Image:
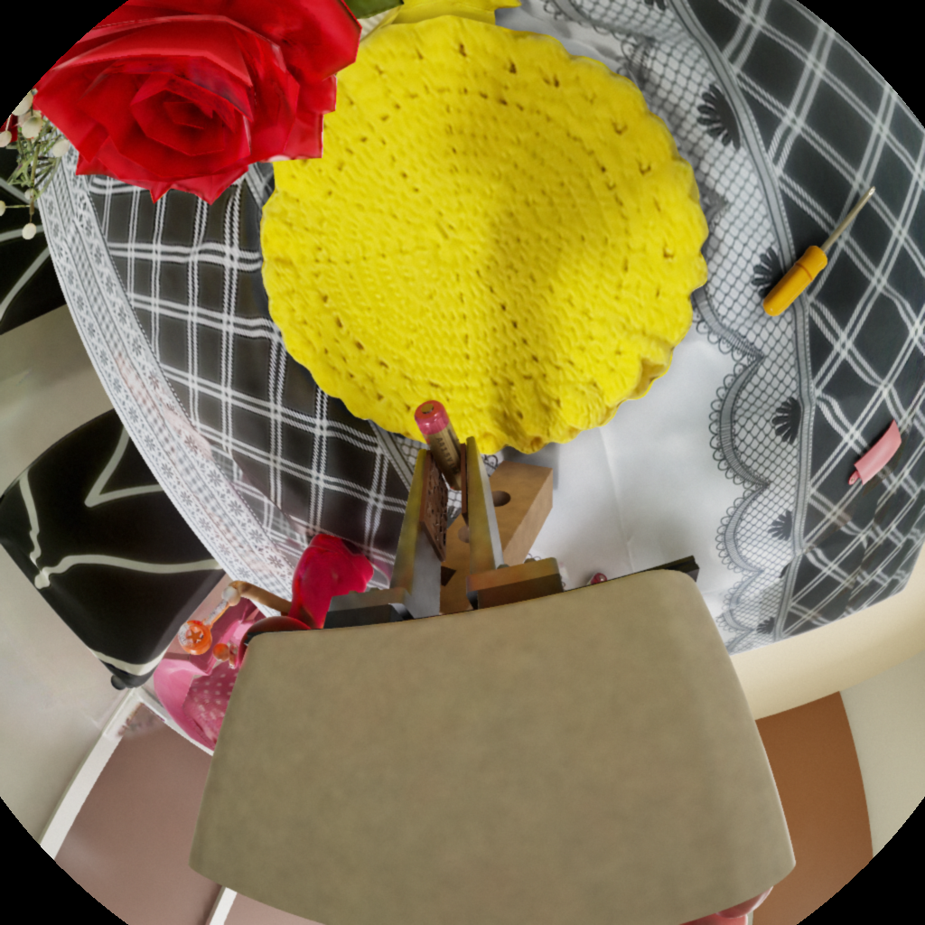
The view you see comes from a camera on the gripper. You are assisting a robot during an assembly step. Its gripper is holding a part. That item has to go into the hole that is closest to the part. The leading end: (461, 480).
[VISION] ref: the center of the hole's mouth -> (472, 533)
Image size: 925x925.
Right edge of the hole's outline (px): (487, 530)
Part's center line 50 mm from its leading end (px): (427, 407)
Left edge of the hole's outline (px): (457, 535)
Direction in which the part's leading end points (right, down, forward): [0.29, 0.64, 0.71]
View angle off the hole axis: 50°
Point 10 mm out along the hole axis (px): (470, 519)
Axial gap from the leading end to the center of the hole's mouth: 35.6 mm
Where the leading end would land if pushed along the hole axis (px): (469, 534)
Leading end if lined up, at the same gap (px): (464, 479)
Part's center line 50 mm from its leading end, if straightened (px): (448, 386)
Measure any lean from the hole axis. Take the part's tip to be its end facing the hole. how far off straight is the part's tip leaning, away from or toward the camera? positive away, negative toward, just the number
+17°
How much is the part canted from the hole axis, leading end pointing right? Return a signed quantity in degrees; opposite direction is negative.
+11
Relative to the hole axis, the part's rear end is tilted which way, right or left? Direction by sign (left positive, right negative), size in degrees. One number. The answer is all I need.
+11
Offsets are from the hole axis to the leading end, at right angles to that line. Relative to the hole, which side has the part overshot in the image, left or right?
Left
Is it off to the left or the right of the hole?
left
